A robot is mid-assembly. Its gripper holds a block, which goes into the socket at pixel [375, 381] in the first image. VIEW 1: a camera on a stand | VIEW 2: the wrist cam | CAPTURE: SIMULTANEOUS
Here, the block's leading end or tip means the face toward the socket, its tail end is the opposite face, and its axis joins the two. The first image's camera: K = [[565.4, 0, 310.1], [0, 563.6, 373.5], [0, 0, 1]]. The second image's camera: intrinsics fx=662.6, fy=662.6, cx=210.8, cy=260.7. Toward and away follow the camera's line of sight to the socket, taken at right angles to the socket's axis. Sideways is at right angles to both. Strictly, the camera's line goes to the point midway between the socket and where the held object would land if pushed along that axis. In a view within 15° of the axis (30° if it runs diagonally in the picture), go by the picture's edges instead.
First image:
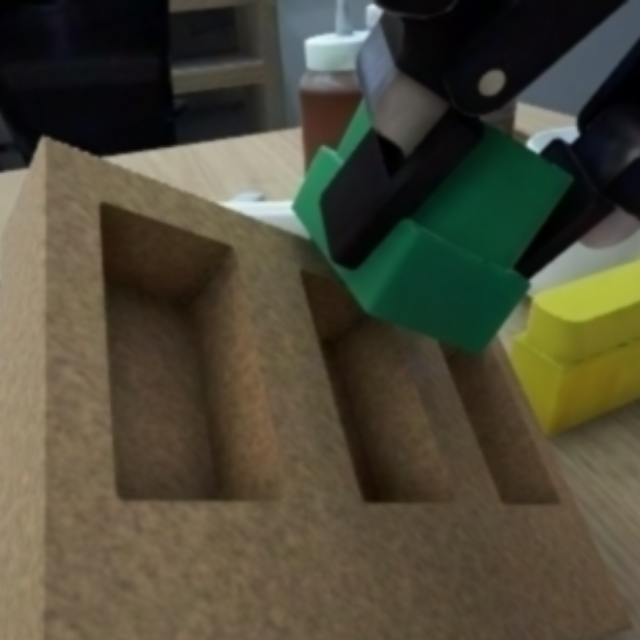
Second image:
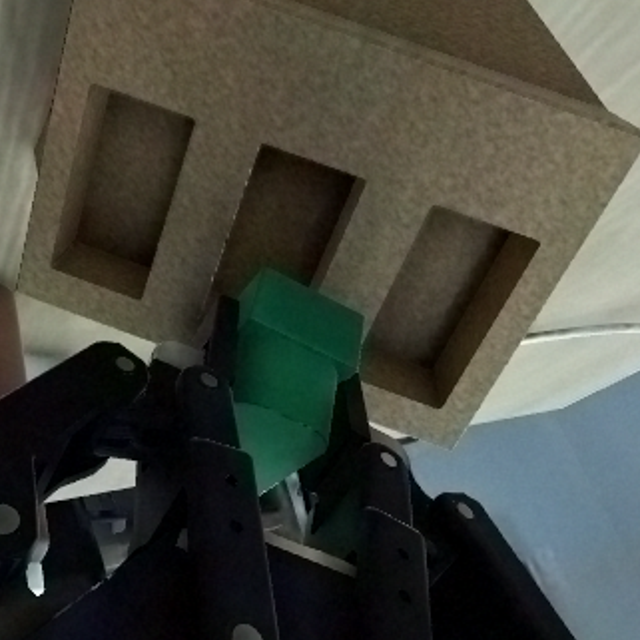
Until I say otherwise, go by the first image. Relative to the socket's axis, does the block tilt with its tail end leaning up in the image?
yes
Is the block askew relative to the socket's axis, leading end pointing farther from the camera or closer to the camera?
closer
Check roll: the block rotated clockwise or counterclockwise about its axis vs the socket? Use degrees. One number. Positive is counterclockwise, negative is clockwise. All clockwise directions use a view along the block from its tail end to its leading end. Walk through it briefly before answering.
Across its leading end, its midline runs from x=320, y=250 to x=422, y=292
Matched to the socket, that would run from x=325, y=256 to x=416, y=287
So it's rolled about 11° clockwise
Final answer: -11
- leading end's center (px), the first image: x=374, y=272
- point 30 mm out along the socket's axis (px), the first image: x=468, y=313
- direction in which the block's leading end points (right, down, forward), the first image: [-0.45, 0.79, 0.42]
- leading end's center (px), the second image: x=263, y=344
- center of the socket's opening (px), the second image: x=276, y=255
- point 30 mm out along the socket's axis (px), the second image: x=266, y=301
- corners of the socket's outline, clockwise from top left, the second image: x=260, y=141, x=367, y=180, x=290, y=355, x=197, y=321
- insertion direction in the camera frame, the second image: [0.17, -0.41, 0.89]
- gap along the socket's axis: 14.2 mm
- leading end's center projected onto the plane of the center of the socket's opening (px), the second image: x=267, y=321
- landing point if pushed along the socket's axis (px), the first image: x=337, y=305
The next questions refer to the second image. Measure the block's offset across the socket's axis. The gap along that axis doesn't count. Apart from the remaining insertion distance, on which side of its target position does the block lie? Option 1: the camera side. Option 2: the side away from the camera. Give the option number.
2
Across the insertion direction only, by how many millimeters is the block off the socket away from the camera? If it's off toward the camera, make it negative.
+23.1 mm
